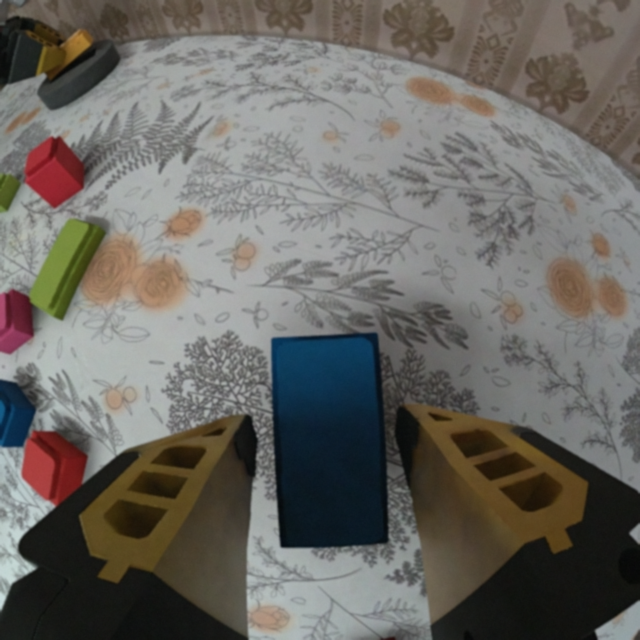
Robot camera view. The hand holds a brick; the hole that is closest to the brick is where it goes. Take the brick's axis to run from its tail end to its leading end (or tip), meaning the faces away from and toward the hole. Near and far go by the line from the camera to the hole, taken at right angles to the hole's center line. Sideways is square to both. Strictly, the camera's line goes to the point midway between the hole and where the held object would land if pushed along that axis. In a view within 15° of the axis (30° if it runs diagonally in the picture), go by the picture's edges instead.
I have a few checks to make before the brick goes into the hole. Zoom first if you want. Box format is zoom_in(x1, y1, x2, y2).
zoom_in(30, 10, 130, 110)
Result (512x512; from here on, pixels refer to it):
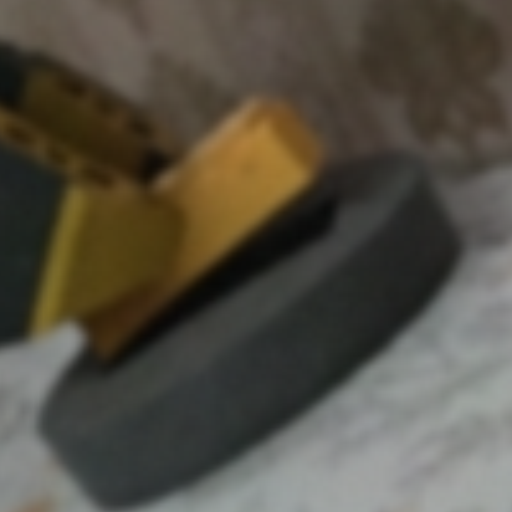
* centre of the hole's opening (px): (220, 281)
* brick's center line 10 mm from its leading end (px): (191, 224)
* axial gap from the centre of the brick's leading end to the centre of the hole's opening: 7.3 mm
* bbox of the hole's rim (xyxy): [100, 191, 341, 381]
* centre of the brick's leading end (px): (214, 250)
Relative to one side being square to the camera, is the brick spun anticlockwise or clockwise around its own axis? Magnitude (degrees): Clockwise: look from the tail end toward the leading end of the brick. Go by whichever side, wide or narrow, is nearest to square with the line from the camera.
clockwise, 15.7°
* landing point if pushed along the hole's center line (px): (227, 271)
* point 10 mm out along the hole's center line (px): (202, 252)
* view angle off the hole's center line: 74.8°
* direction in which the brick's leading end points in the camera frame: [0.22, 0.26, 0.94]
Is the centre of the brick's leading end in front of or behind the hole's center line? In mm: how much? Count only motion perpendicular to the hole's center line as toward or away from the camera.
Can't tell exactly from this view: somewhere between 7.0 mm in front and 16.0 mm behind. I'd look again from closer, or from another side.
